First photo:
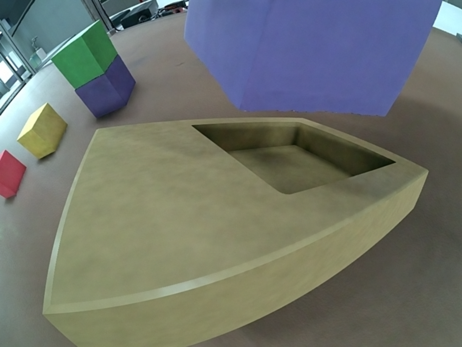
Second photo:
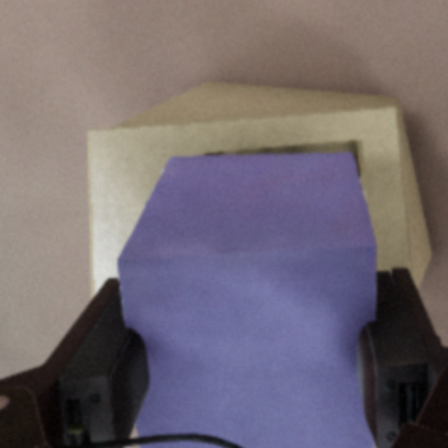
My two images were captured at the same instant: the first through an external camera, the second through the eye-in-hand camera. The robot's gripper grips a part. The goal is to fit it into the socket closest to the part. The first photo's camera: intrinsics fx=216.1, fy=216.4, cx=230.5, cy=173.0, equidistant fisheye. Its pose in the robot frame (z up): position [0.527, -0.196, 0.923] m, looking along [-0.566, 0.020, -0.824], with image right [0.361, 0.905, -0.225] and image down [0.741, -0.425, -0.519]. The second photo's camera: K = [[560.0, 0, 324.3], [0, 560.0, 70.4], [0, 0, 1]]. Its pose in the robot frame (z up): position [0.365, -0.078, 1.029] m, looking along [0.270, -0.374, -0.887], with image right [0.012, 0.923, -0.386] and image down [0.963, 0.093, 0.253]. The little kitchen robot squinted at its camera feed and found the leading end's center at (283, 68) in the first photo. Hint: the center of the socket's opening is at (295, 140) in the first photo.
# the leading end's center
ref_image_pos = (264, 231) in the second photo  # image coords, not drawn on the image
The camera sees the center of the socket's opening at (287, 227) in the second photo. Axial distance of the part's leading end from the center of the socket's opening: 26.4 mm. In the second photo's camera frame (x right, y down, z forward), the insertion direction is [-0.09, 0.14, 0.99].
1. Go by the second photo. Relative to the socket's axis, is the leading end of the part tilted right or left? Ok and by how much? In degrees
right, 1°

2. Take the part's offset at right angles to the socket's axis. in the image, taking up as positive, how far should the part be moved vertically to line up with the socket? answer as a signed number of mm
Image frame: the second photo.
-2.1 mm

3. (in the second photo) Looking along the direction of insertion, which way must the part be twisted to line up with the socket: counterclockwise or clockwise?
counterclockwise

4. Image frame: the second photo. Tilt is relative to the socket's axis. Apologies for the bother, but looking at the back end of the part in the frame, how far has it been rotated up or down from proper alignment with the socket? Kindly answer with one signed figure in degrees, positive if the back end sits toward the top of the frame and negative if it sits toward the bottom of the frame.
-23°

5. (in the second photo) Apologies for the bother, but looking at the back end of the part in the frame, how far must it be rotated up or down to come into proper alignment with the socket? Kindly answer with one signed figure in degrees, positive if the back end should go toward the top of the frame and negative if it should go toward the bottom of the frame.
+23°
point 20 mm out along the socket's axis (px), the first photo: (302, 89)
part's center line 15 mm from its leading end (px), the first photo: (296, 29)
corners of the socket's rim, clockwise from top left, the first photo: (190, 125), (298, 121), (397, 162), (283, 196)
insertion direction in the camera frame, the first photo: [-0.07, 0.90, 0.43]
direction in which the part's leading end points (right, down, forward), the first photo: [-0.19, 0.67, 0.72]
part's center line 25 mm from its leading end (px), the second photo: (260, 275)
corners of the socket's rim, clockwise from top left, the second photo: (199, 152), (362, 139), (376, 302), (207, 320)
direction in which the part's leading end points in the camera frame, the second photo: [-0.06, -0.25, 0.97]
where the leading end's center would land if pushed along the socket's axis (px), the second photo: (266, 221)
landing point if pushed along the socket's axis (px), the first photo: (275, 139)

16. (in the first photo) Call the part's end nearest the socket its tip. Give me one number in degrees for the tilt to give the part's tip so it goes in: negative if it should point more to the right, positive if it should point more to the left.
-13°

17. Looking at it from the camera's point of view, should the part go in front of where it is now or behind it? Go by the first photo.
behind

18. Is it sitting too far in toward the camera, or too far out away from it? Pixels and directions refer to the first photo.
Too far in toward the camera
